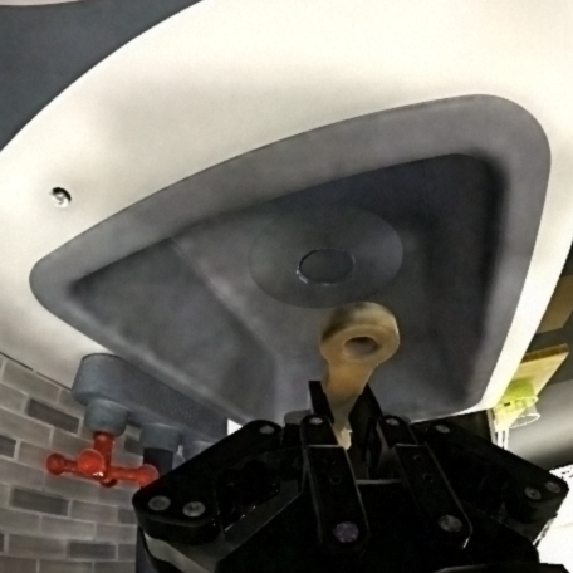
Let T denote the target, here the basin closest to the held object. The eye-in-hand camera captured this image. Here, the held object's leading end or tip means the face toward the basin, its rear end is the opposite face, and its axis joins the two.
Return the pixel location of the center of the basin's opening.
(332, 371)

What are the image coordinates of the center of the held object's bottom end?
(335, 404)

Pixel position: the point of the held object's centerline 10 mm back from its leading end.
(336, 421)

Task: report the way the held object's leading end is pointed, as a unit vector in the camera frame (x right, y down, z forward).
[0.02, -0.81, 0.58]

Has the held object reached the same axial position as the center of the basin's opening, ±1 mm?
no

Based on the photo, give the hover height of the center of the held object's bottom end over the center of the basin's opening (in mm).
14.7 mm

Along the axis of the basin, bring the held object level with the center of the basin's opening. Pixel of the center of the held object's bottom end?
(333, 379)

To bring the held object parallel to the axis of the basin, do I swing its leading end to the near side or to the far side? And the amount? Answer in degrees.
near side, 8 deg

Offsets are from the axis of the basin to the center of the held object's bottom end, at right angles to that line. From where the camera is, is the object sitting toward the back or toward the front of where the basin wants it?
back

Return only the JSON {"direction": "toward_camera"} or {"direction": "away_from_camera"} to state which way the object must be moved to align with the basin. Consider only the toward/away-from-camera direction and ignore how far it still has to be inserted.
{"direction": "toward_camera"}
